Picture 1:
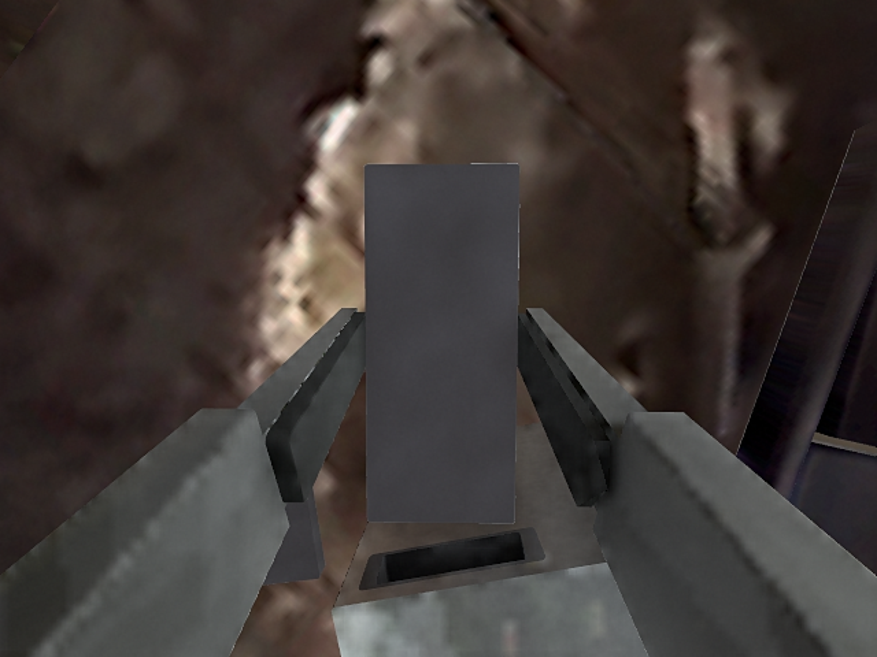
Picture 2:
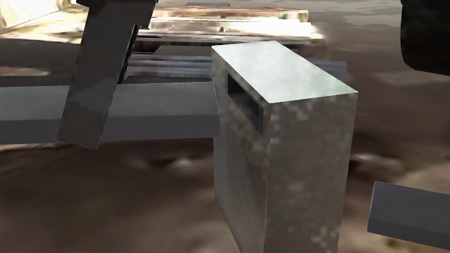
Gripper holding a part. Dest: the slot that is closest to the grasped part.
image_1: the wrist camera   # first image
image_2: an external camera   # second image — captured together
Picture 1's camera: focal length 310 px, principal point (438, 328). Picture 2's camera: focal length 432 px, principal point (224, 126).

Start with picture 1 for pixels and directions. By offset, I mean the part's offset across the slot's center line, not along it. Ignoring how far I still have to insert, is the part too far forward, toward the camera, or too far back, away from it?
It's too far back.
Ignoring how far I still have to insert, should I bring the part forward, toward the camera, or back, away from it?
I should bring it forward.
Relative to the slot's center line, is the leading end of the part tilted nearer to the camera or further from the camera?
further
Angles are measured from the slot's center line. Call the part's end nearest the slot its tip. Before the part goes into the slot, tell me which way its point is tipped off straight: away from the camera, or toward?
Away
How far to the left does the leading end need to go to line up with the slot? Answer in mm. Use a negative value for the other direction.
-0.2
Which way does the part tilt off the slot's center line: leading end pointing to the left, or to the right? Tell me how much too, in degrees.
12° left
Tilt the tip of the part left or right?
Right
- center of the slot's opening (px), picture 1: (450, 557)
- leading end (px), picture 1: (440, 513)
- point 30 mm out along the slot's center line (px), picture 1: (427, 446)
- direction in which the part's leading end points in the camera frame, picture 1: [0.00, 1.00, 0.05]
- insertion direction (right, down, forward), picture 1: [0.20, 0.98, 0.03]
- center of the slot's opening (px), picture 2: (241, 98)
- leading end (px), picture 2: (216, 106)
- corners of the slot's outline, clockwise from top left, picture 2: (227, 72), (259, 105), (258, 129), (227, 93)
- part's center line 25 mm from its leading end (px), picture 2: (153, 108)
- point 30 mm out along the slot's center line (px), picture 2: (167, 107)
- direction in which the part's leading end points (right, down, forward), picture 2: [1.00, -0.03, 0.08]
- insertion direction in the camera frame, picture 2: [0.96, -0.13, 0.26]
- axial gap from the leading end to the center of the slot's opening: 10.7 mm
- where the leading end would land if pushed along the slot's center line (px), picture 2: (242, 103)
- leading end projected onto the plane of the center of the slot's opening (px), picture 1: (448, 551)
